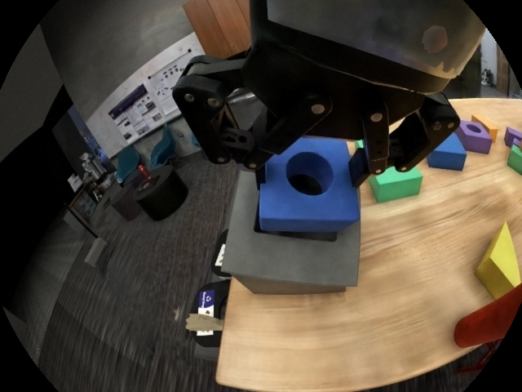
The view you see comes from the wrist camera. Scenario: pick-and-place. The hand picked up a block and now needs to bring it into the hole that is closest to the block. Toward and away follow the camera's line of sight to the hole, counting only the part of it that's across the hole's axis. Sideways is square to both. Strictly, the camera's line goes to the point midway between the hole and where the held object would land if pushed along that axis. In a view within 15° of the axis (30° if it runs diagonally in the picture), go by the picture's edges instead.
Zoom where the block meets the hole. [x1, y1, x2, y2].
[210, 100, 370, 260]
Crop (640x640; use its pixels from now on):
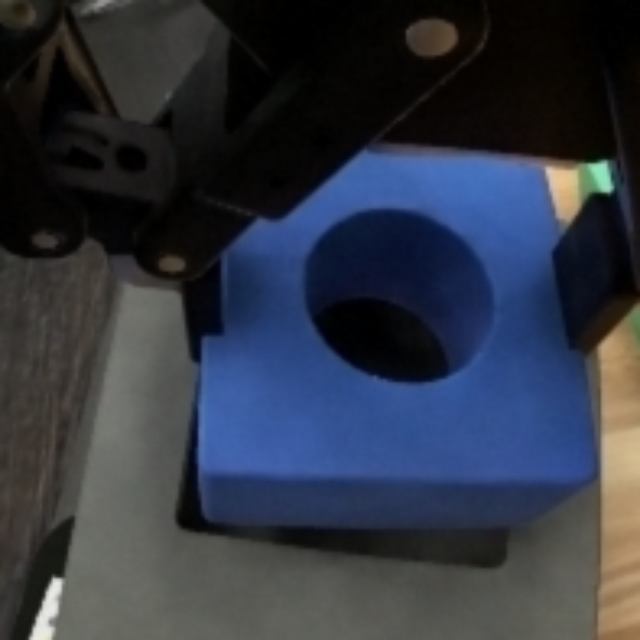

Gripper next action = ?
Twist the block 6° clockwise, as seen from its back end. Move the block 5 mm closer to the camera. Then push it straight in.

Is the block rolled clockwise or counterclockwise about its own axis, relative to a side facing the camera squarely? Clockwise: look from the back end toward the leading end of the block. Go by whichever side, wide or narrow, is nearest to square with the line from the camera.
counterclockwise

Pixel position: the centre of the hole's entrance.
(359, 391)

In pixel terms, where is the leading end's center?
(368, 370)

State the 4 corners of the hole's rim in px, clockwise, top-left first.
(222, 232), (512, 274), (506, 571), (171, 529)

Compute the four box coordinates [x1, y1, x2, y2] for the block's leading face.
[200, 231, 533, 529]

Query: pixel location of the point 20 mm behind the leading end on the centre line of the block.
(383, 332)

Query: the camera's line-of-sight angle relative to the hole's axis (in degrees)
23

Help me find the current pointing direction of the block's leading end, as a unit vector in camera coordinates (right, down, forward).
[0.03, 0.39, 0.92]

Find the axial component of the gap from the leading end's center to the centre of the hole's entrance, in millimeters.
2

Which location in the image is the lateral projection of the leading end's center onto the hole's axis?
(361, 388)

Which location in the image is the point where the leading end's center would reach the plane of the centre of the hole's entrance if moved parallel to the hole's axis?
(367, 374)
